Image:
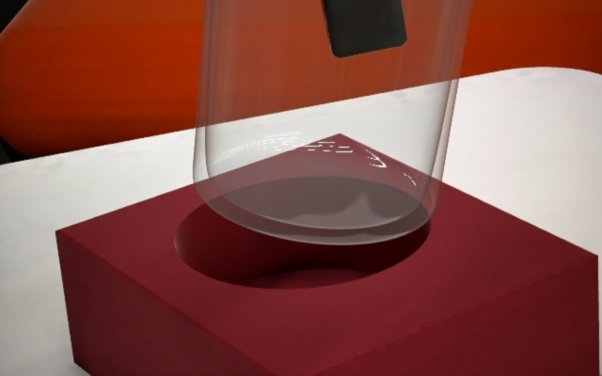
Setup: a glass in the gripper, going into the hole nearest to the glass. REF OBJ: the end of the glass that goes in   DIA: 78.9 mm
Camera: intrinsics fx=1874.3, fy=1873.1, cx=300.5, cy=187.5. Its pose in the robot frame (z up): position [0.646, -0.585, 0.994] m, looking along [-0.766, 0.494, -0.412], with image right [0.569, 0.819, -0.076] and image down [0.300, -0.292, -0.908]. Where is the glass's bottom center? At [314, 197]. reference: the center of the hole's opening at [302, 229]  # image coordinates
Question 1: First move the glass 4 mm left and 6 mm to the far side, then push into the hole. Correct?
No. That move goes the wrong way. Swing the glass's rear end 10° left, pivoting on its bottom. Move the glass 4 mm left and 6 mm to the near side. Then slide it straight in.

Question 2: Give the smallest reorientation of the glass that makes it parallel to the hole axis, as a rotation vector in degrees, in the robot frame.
[9, -5, 0]

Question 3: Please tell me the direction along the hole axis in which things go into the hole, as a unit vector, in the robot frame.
[0.00, 0.00, -1.00]

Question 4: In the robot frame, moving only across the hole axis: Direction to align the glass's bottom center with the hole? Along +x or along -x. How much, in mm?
+x, 3 mm

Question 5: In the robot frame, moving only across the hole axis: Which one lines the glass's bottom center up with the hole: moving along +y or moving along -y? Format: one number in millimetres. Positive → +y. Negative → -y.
-7
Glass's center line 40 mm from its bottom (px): [328, 78]
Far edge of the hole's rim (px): [298, 177]
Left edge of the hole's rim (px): [174, 239]
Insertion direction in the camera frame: [0.08, 0.91, 0.41]
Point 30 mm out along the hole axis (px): [295, 141]
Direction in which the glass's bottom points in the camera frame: [-0.11, 0.91, 0.40]
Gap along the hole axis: 8 mm
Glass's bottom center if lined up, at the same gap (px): [300, 206]
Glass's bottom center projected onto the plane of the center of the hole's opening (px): [315, 219]
